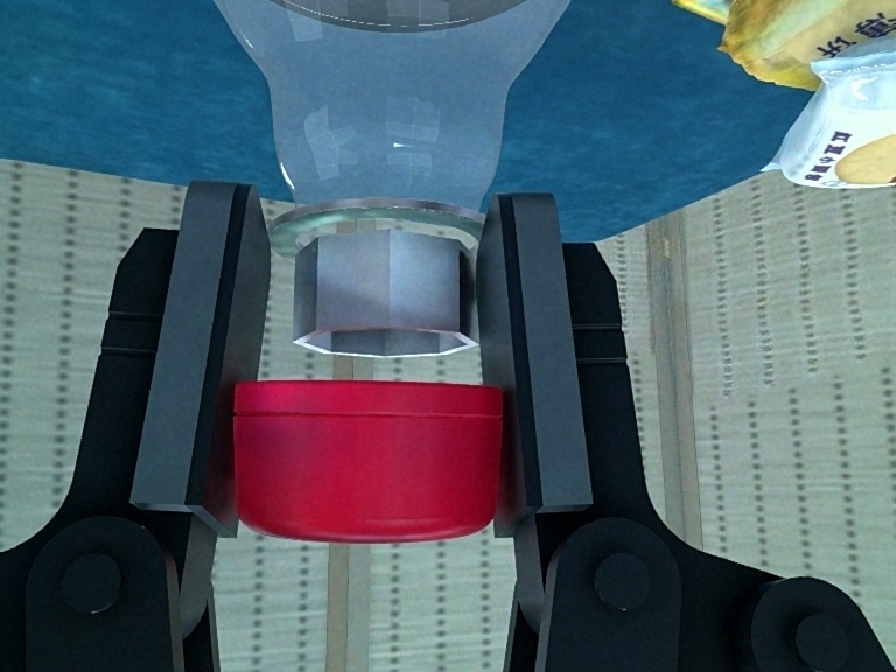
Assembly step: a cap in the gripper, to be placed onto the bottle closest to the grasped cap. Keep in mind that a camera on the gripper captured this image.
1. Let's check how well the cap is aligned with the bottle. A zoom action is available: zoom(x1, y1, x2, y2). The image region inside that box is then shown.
zoom(130, 150, 570, 590)
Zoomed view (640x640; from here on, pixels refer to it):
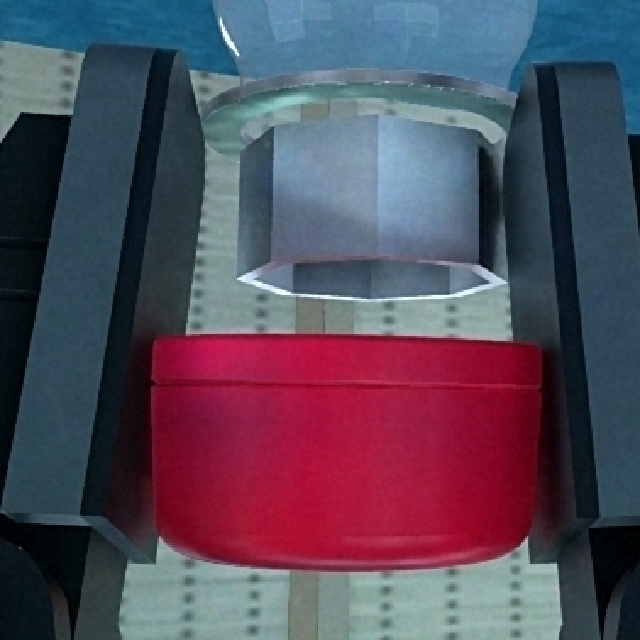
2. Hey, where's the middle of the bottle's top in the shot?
(373, 280)
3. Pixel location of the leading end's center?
(350, 344)
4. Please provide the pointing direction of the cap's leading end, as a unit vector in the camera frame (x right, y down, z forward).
[0.02, -0.99, 0.11]
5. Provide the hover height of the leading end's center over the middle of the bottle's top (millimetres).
7.8
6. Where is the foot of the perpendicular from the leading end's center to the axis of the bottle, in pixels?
(372, 363)
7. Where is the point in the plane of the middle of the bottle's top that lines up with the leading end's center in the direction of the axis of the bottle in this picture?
(351, 248)
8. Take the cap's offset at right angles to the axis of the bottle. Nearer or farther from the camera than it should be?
nearer
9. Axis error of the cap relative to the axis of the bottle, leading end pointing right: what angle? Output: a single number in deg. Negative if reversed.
+1
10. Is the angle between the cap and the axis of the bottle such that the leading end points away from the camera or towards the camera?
Towards
